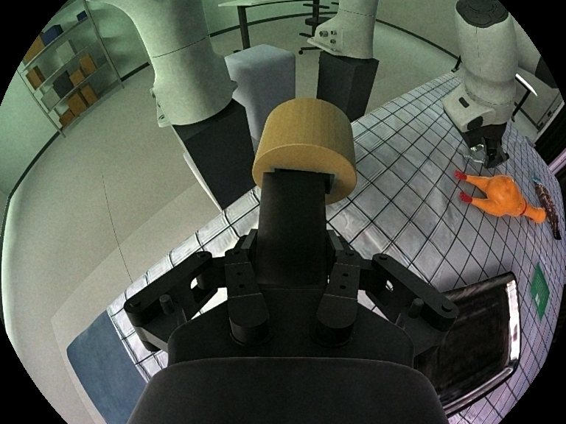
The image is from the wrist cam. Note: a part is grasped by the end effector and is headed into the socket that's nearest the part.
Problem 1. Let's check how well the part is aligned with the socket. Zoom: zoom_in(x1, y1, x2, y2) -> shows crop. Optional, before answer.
zoom_in(230, 130, 420, 320)
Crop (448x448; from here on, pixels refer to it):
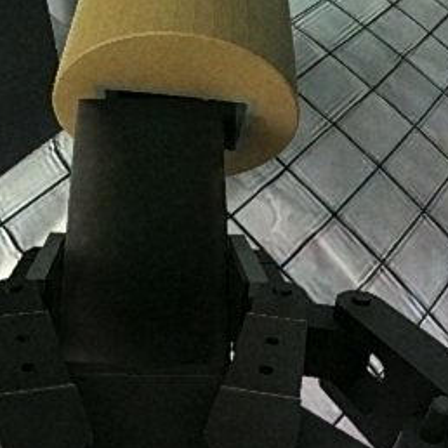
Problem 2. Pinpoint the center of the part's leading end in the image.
[150, 121]
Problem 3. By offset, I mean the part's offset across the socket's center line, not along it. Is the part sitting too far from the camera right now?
No
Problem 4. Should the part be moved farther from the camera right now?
Yes
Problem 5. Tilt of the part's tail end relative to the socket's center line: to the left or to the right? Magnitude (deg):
6 degrees right
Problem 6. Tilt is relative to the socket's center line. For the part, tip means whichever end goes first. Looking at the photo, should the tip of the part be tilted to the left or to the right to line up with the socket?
To the right.
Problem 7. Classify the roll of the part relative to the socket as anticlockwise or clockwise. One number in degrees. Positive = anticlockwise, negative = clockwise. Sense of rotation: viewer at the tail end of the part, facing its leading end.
1
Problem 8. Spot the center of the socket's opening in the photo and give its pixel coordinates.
[174, 121]
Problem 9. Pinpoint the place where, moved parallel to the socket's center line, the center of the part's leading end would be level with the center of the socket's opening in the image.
[150, 114]
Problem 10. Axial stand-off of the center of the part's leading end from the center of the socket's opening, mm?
3.0 mm
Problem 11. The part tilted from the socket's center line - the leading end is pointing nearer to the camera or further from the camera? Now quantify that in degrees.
0 degrees
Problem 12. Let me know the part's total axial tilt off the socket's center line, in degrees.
6
